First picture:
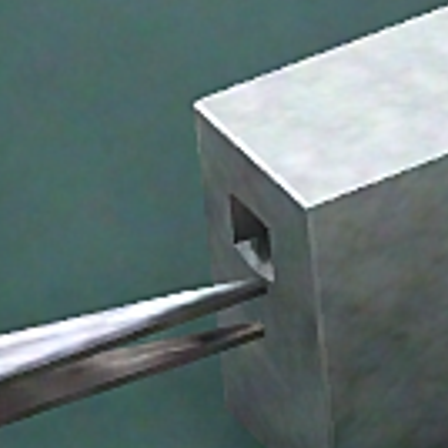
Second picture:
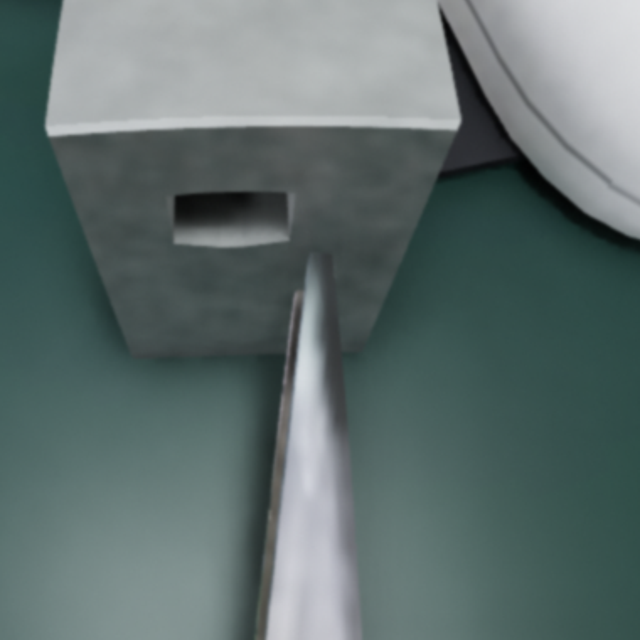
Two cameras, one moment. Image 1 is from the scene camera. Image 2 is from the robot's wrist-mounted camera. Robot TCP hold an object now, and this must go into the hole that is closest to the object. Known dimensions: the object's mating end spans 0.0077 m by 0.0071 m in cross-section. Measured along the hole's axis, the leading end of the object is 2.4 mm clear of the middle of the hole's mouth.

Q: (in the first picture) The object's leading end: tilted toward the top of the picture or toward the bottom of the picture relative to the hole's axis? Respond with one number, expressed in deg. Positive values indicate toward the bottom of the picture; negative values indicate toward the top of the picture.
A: 5
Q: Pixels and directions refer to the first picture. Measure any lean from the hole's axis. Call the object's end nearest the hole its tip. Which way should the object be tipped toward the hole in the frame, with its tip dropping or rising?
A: rising
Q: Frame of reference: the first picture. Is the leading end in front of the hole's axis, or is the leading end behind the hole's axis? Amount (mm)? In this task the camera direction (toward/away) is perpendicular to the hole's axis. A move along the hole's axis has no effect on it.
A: In front, 2.0 mm
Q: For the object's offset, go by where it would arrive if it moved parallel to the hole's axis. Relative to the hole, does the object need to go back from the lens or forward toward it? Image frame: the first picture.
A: Back from the lens, 2.0 mm.
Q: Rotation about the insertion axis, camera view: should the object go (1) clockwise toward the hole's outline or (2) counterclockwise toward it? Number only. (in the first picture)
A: 2
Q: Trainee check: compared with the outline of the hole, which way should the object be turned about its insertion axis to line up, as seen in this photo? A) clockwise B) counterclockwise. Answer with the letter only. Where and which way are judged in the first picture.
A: B
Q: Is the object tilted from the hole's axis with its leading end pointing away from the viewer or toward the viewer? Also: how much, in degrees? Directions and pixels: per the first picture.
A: Toward, 2 degrees
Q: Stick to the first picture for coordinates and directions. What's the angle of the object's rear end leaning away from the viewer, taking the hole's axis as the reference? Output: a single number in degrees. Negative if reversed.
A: 2
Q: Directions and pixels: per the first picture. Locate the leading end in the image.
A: (262, 306)
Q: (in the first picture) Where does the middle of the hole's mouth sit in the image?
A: (251, 239)
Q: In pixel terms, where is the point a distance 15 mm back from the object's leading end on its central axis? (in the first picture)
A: (132, 344)
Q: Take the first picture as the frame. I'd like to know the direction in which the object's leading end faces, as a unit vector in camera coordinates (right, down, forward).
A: [0.92, -0.26, 0.28]
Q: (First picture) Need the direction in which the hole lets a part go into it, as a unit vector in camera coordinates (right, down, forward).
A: [0.89, -0.34, 0.31]
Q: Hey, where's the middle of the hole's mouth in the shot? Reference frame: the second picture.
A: (231, 221)
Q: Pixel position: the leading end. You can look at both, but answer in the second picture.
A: (312, 275)
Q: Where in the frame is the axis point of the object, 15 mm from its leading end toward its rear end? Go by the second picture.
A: (308, 472)
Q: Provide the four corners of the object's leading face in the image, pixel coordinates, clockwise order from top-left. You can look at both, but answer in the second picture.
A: (309, 251), (334, 254), (314, 297), (292, 295)
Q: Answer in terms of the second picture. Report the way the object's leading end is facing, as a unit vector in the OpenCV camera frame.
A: [0.03, -0.96, 0.28]
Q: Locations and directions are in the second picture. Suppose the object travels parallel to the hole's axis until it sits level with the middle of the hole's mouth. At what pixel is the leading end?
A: (310, 247)
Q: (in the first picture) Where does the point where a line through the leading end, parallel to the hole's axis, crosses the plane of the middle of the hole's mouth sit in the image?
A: (282, 299)
